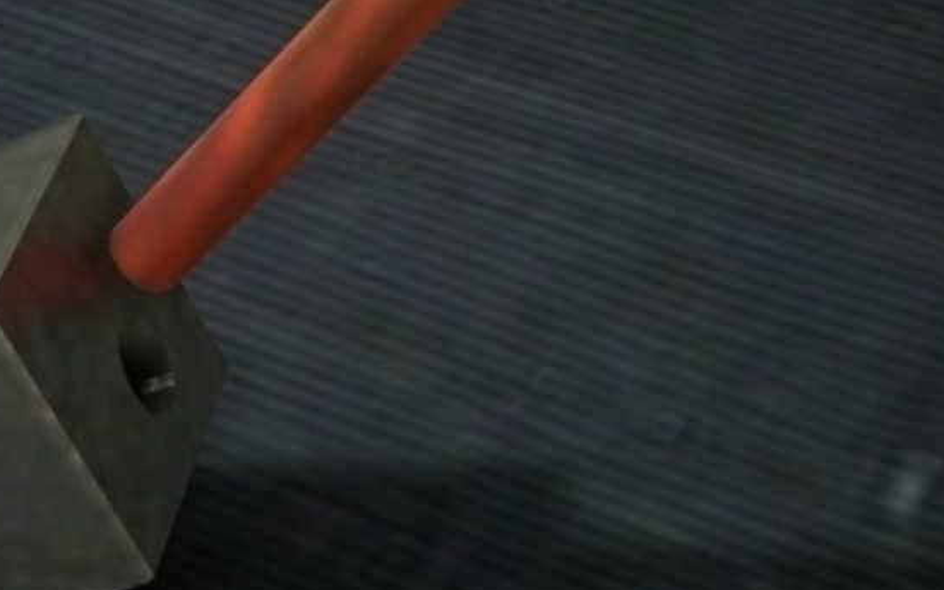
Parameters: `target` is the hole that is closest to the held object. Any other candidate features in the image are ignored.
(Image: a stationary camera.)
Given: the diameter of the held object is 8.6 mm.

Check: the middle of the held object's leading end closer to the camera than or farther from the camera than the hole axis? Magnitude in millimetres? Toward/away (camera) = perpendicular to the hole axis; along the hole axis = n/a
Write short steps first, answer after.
Leading end at (143,258), hole at (146,365)
Gap along the axis ≈ 3.9 mm
Pushed straight in, it lands at (111,270)
Its miss has a component of 0.6 px closer to the camera
Scale that way ≈ 4.08 px/mm
Offset = 0.6 / 4.08 = 0.1 mm
Answer: 0.1 mm closer
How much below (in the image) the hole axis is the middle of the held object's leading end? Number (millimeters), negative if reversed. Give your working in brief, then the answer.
Leading end at (143,258), hole at (146,365)
Gap along the axis ≈ 3.9 mm
Pushed straight in, it lands at (111,270)
Its miss has a component of 101.1 px up in the image
Scale that way ≈ 9.69 px/mm
Offset = 101.1 / 9.69 = 10.4 mm
Answer: -10.4
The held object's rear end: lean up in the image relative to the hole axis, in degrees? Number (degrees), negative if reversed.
+19
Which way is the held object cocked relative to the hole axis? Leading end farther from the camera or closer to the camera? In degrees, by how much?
18 degrees farther
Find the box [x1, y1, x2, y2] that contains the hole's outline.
[117, 313, 174, 417]
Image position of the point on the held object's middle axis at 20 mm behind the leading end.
(253,145)
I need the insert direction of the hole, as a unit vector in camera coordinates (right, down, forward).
[-0.85, 0.31, 0.43]
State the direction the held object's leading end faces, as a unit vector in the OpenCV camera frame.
[-0.53, 0.53, 0.66]
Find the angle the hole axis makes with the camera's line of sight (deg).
65
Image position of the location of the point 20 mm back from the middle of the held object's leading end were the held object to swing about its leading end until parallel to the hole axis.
(314,193)
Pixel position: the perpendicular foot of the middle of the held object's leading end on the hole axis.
(178,353)
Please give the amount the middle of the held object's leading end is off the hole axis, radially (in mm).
10.4
